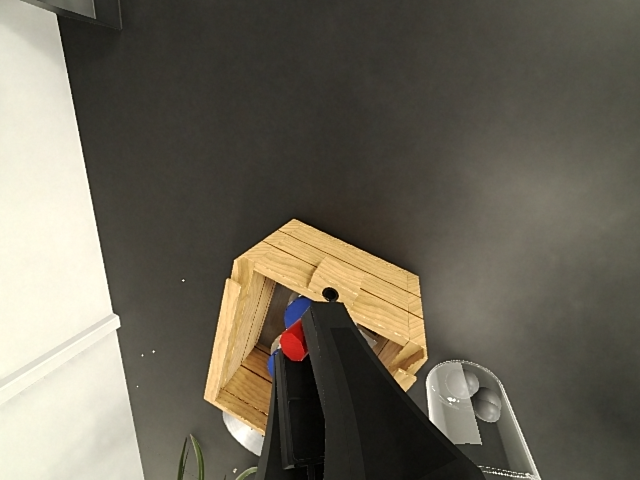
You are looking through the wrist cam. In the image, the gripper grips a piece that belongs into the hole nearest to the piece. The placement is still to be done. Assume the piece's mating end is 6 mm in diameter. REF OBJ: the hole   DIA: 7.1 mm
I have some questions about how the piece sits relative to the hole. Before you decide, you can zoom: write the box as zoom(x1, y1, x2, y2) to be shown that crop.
zoom(290, 250, 390, 350)
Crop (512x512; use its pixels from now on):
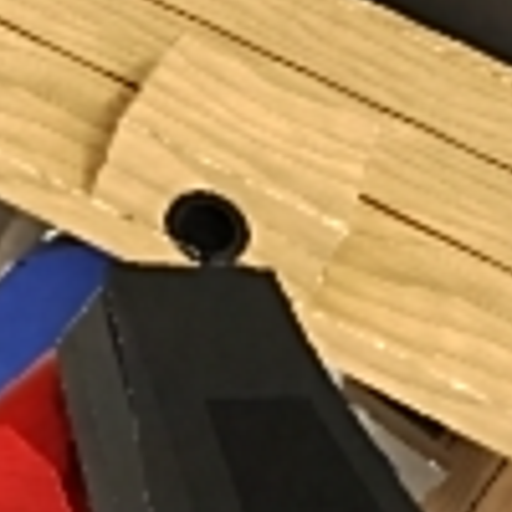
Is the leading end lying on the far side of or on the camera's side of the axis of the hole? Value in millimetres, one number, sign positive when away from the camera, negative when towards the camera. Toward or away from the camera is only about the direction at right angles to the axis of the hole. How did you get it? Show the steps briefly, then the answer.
Leading end at (245, 272), hole at (206, 228)
Gap along the axis ≈ 1.9 mm
Pushed straight in, it lands at (249, 263)
Its miss has a component of 13.1 px away from the camera
Scale that way ≈ 6.57 px/mm
Offset = 13.1 / 6.57 = 2.0 mm
So: 2.0
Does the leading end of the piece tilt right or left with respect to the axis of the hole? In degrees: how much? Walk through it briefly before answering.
Leading end at (245, 272)
30 mm back along its center line: (106, 404)
If it were straight, that would be at (172, 450)
The difference has a component of 80.0 px left
At about 10.11 px/mm, that's 80.0 / 10.11 = 7.9 mm
Its back end leans asin(7.9 / 30) = 15° that way, so its leading end points right
So: 15° right
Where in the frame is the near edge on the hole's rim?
(216, 206)
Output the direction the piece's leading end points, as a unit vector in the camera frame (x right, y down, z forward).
[0.53, -0.23, 0.82]
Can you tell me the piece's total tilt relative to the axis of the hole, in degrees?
15
